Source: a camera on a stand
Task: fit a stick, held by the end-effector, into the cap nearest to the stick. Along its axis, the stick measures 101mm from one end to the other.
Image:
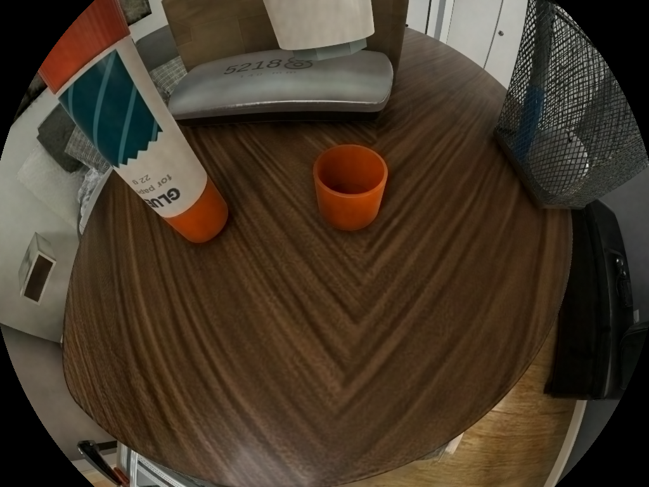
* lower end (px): (329, 48)
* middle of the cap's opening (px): (350, 167)
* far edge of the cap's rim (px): (349, 145)
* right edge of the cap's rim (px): (384, 168)
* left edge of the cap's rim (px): (316, 167)
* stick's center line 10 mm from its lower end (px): (321, 13)
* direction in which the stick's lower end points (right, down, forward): [0.19, 0.42, 0.89]
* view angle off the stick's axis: 74°
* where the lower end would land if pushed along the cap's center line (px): (334, 157)
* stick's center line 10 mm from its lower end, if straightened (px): (327, 13)
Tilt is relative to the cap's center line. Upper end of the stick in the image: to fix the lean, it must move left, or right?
right
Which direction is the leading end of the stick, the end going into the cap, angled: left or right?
right
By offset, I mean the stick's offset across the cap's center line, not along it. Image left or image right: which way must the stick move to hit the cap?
Image right
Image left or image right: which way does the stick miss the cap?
Image left
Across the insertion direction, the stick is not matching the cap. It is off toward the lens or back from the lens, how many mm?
Back from the lens, 5 mm.
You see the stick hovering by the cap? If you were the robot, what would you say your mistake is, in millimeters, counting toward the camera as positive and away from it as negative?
-5 mm
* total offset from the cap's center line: 8 mm
